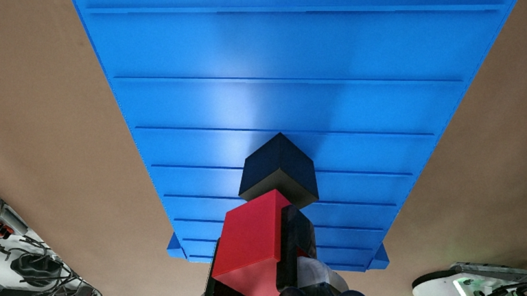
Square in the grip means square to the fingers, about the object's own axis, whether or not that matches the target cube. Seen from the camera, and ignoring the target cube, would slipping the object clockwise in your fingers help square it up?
No
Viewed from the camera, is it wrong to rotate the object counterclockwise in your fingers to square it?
No
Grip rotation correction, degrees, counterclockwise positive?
+2°
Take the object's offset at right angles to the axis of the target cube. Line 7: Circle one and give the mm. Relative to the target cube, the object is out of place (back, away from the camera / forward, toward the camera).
Back, away from the camera, 2 mm
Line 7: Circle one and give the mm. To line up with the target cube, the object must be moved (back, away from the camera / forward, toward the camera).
Forward, toward the camera, 2 mm
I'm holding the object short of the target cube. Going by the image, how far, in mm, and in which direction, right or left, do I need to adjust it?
5 mm, right
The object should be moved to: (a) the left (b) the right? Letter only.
b
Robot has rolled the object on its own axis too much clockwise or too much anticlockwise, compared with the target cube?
clockwise
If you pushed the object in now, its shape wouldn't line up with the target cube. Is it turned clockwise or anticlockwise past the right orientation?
It's turned clockwise past it.
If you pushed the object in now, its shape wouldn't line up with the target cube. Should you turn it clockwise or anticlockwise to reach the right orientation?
Turn it anticlockwise.
